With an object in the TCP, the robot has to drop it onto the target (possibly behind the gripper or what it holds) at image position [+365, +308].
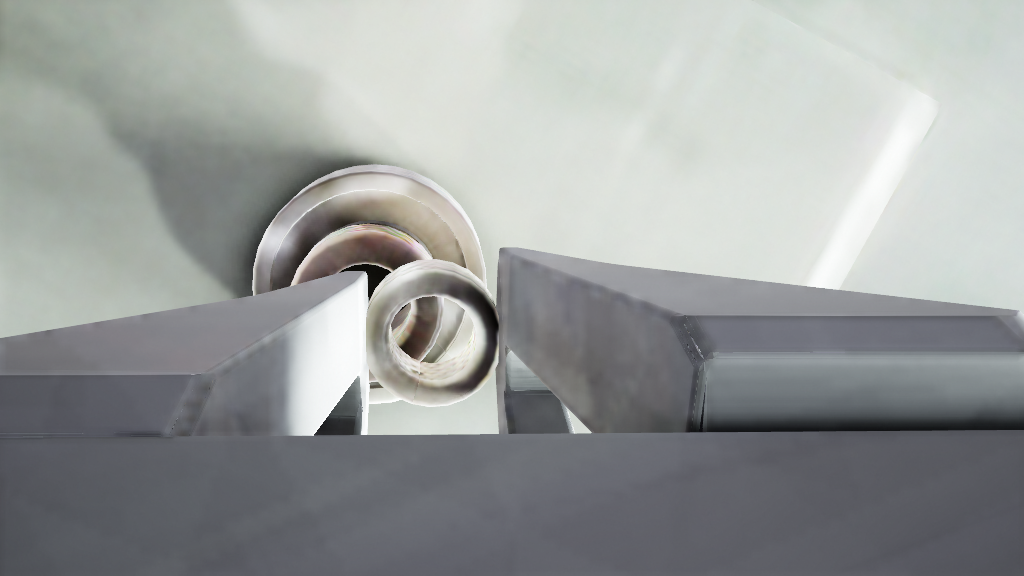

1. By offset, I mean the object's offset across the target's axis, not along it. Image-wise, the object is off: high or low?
Low

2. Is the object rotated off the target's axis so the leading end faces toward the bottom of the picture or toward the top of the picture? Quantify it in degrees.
0 deg
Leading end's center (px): [432, 323]
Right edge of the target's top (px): [444, 307]
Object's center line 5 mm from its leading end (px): [432, 332]
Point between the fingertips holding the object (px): [432, 311]
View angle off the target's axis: 13 deg
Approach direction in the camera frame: [-0.07, -0.19, 0.98]
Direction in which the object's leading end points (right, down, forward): [-0.08, -0.19, 0.98]

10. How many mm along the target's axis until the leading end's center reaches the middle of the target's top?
Hard to tell when looking along the axis: roughly 0 to 7 mm. A side view would settle it.
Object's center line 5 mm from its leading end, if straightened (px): [432, 332]
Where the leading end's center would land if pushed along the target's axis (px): [432, 319]
